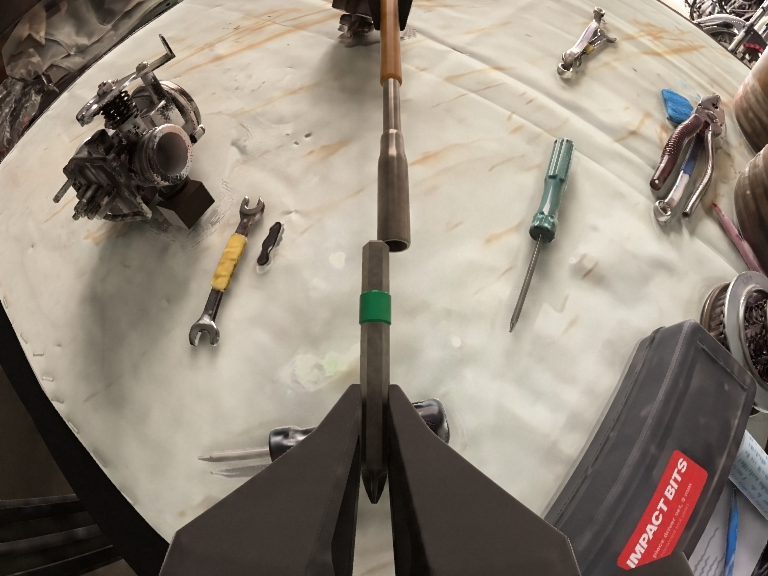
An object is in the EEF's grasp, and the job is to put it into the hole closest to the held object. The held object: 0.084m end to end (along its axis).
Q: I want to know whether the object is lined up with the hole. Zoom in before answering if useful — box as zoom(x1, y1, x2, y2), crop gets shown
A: zoom(300, 180, 440, 320)
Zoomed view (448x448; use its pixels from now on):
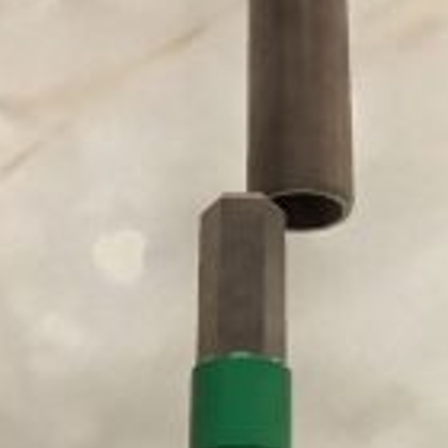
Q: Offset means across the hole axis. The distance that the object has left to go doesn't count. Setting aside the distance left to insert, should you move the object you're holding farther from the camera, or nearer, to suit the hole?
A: Farther
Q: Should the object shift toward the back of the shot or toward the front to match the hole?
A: Toward the back
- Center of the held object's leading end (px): [243, 208]
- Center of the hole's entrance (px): [301, 211]
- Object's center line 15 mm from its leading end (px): [241, 338]
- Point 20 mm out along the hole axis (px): [303, 379]
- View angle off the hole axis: 65 deg
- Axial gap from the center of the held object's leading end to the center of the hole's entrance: 3.0 mm
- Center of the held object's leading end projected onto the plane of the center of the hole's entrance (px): [243, 183]
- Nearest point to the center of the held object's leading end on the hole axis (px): [301, 235]
